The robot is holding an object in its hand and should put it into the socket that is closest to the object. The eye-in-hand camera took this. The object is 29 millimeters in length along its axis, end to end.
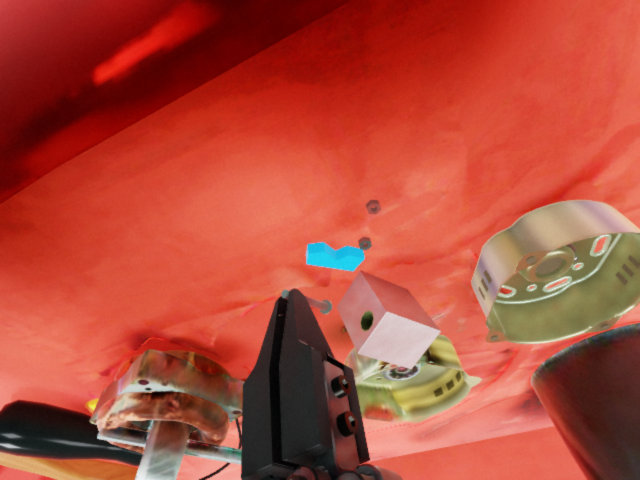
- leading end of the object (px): (328, 307)
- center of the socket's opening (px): (366, 320)
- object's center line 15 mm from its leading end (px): (307, 301)
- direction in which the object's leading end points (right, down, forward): [0.59, 0.32, 0.74]
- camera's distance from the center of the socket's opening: 17.4 cm
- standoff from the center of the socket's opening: 23.5 mm
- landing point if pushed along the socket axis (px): (370, 322)
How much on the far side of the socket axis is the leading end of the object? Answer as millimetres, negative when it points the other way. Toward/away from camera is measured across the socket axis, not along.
-3.0
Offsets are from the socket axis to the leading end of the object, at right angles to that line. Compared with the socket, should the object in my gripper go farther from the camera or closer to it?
It should go farther from the camera.
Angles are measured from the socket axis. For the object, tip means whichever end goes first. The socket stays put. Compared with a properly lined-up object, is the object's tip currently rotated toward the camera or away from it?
The tip is rotated 23.9° away from the camera.
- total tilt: 24.0°
